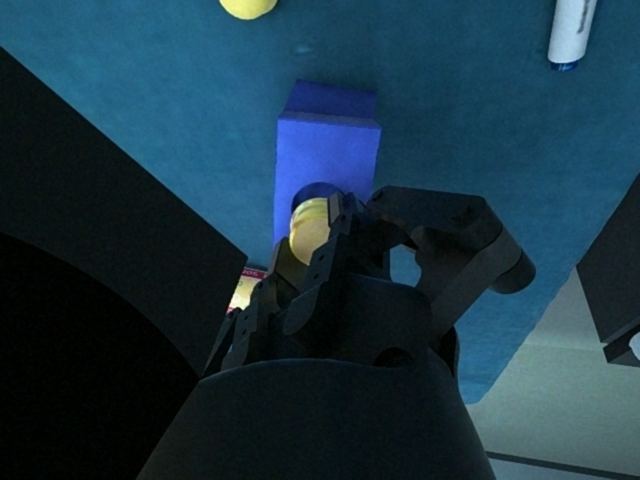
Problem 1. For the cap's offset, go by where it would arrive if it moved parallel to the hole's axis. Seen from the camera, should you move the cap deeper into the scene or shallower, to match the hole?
Shallower

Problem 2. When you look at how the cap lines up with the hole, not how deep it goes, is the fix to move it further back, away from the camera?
No
